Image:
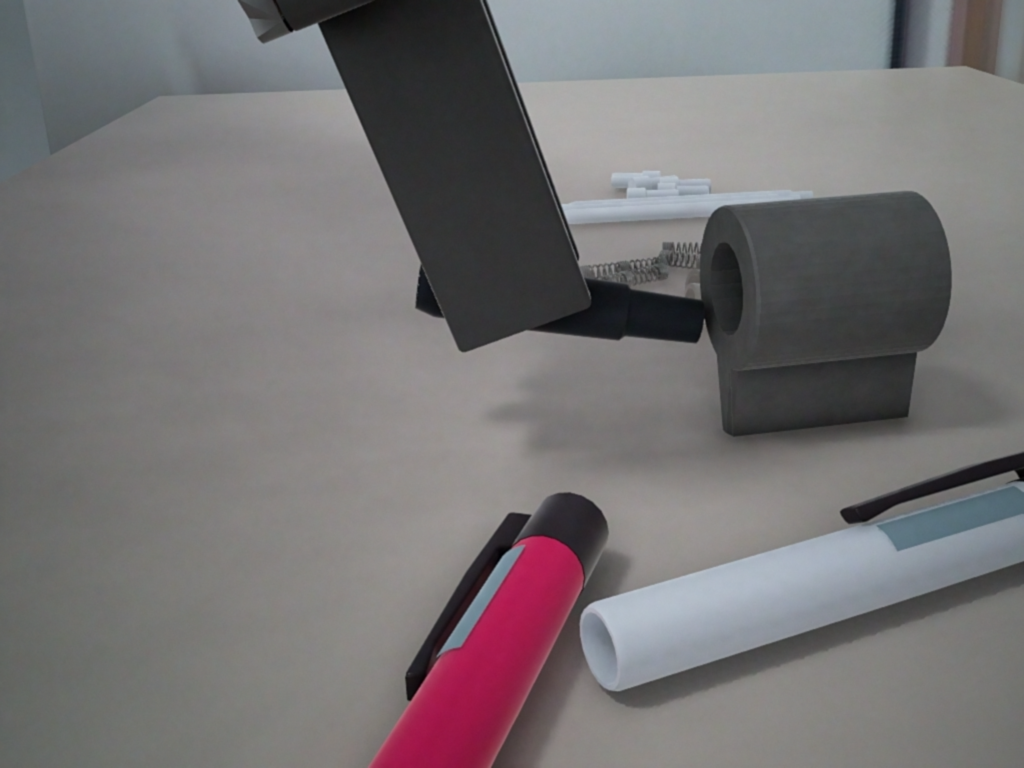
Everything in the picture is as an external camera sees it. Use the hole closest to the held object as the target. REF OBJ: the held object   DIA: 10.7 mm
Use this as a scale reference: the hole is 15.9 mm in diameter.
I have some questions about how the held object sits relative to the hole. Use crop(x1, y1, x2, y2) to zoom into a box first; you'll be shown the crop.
crop(580, 140, 880, 440)
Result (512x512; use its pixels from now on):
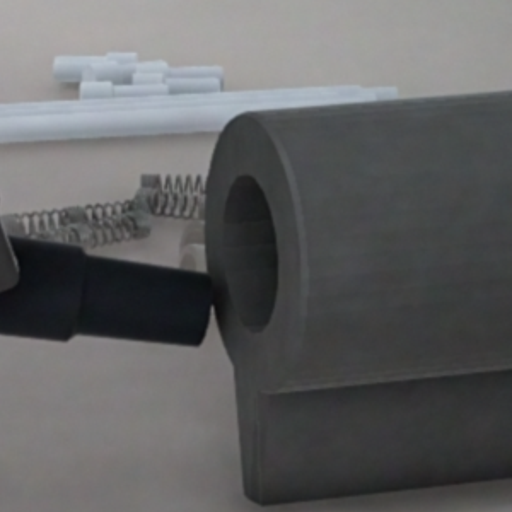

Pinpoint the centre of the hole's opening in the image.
(249, 253)

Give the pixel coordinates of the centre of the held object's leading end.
(201, 310)

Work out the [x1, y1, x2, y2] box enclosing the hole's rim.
[222, 174, 278, 332]

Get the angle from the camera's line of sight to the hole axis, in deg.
70

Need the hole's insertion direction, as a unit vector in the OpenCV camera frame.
[0.98, -0.10, 0.16]

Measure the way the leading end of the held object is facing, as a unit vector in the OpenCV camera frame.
[0.99, 0.12, 0.11]

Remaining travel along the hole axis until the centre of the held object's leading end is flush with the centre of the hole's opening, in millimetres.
2.2 mm

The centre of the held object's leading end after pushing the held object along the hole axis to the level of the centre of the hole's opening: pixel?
(221, 308)

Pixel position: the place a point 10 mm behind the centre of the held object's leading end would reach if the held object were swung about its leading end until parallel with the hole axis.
(109, 318)

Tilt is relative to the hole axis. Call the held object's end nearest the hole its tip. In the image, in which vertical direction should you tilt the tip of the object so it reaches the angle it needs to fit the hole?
Up

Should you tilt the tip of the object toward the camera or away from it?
away

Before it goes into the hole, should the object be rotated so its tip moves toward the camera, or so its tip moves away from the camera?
It should be rotated so its tip moves away from the camera.

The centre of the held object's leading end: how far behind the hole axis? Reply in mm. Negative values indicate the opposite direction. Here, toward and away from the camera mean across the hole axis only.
10.0

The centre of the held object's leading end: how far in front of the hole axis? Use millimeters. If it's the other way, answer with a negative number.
-10.0
